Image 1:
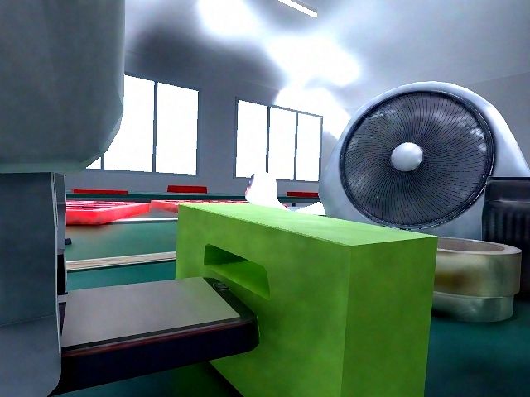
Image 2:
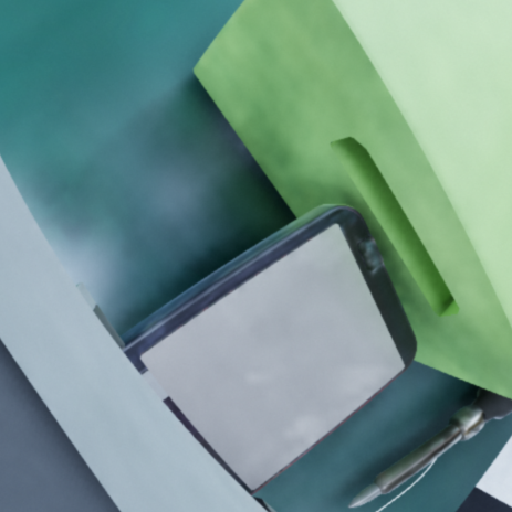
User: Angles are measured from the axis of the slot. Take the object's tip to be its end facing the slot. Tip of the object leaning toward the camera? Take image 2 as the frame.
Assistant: No
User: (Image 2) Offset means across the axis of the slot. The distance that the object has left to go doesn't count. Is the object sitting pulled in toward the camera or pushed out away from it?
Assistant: Pushed out away from the camera, 16 mm.
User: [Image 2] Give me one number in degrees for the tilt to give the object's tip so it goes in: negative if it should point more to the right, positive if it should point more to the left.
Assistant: +8°
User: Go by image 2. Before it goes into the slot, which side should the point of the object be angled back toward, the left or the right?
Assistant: It should be angled back toward the left.
